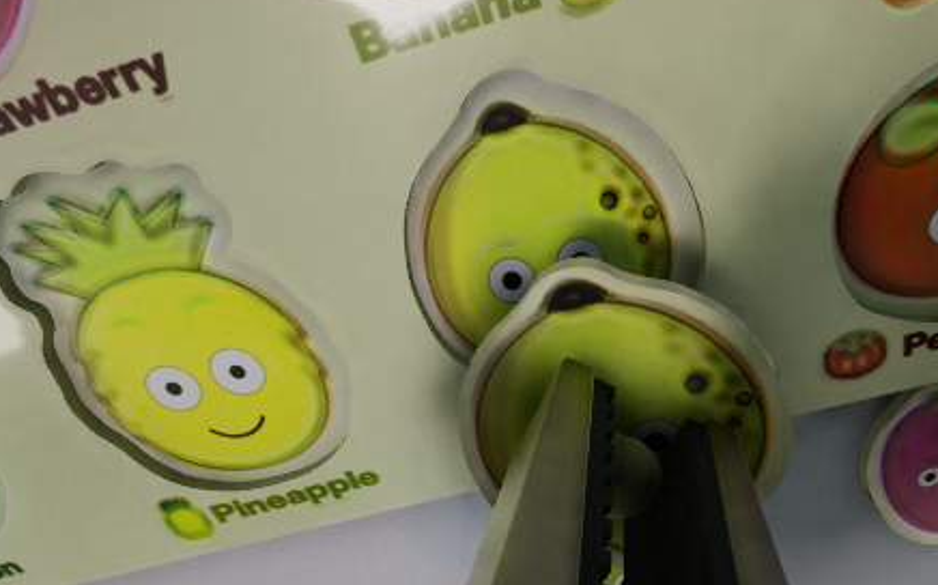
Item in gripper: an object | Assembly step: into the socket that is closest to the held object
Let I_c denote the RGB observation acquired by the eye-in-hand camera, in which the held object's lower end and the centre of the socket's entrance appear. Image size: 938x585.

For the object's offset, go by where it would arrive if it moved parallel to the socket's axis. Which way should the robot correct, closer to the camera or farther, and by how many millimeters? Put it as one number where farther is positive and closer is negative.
-20.1 mm

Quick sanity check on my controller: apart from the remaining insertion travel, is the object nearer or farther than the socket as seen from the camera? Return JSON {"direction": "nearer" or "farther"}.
{"direction": "farther"}

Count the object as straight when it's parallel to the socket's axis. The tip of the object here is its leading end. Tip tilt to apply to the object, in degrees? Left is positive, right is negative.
+8°

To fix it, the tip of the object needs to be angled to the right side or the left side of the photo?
It needs to be angled to the left side.

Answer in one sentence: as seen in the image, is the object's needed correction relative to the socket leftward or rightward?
Its needed correction is leftward.

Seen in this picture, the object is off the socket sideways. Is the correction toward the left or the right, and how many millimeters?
Toward the left, 5.8 mm
